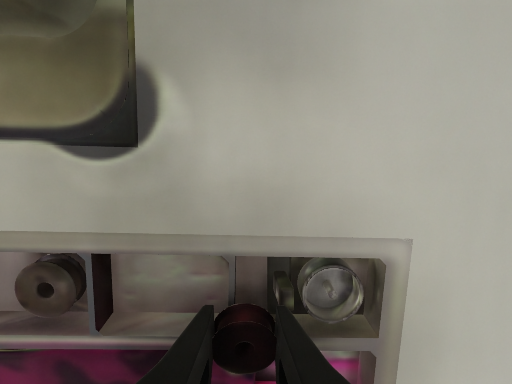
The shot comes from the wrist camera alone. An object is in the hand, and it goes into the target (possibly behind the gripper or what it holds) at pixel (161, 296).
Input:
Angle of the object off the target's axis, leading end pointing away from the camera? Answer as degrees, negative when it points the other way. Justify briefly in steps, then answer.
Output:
If it were straight, the object would be seen about 33° from end-on
It's seen about 44° from end-on
Its back end leans 44 - 33 = 11° away from the camera, so its leading end points toward the camera
Answer: -11

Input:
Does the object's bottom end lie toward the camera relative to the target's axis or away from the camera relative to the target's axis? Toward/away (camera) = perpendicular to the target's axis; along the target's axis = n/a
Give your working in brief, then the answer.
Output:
Leading end at (244, 328), target at (161, 296)
Gap along the axis ≈ 3.6 mm
Pushed straight in, it lands at (244, 322)
Its miss has a component of 8.6 px away from the camera
Scale that way ≈ 2.77 px/mm
Offset = 8.6 / 2.77 = 3.1 mm
Answer: Away

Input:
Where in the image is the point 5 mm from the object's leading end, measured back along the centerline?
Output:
(244, 340)

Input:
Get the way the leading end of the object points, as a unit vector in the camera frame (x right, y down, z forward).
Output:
[-0.03, -0.37, 0.93]

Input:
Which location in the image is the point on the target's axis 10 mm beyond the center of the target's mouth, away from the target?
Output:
(153, 312)

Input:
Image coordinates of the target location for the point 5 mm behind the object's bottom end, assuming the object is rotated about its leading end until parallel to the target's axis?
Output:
(244, 337)

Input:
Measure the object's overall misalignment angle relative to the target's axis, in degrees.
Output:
11°
